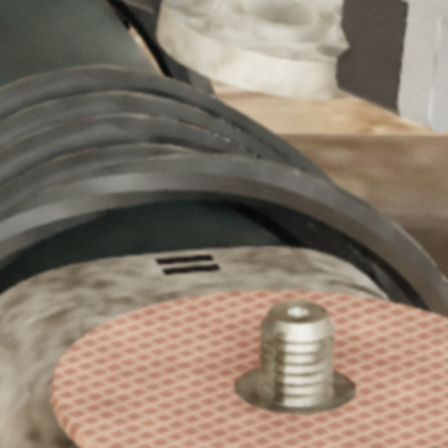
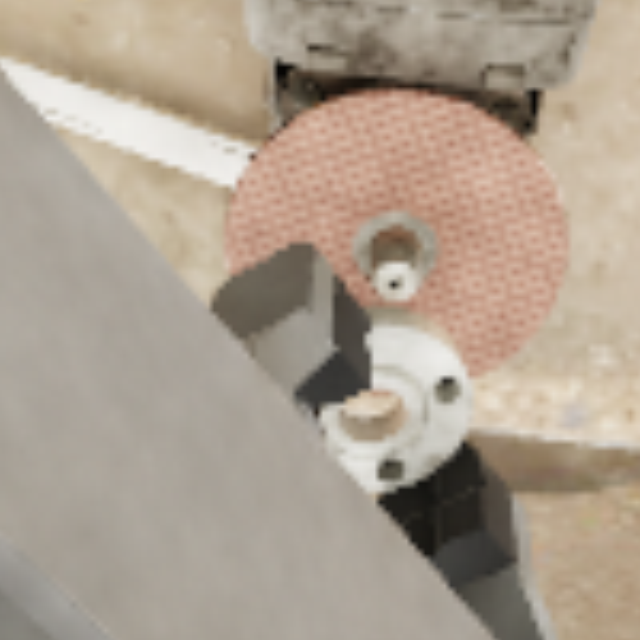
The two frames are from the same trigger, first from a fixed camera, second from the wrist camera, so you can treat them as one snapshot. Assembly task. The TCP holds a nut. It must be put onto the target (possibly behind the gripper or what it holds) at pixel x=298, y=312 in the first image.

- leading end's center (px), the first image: (271, 54)
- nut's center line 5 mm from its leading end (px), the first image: (279, 17)
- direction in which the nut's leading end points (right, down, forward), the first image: [-0.18, 0.92, 0.36]
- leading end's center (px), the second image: (368, 390)
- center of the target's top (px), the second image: (395, 281)
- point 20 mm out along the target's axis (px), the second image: (395, 345)
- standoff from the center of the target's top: 35.5 mm
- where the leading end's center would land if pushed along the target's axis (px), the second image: (372, 269)
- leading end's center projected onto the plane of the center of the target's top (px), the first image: (262, 308)
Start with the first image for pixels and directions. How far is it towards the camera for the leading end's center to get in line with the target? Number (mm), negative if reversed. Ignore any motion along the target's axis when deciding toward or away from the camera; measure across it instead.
0.6
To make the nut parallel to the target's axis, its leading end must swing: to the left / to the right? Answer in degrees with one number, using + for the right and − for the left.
8
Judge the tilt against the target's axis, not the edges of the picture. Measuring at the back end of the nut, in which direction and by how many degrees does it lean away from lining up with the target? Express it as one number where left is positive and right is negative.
-8°
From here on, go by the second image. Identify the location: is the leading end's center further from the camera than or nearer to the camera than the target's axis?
nearer
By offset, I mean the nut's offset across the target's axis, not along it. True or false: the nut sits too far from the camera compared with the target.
False
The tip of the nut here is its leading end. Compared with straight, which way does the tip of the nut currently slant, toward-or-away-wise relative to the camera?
Toward the camera
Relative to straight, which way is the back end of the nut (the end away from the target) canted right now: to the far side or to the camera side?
Far side
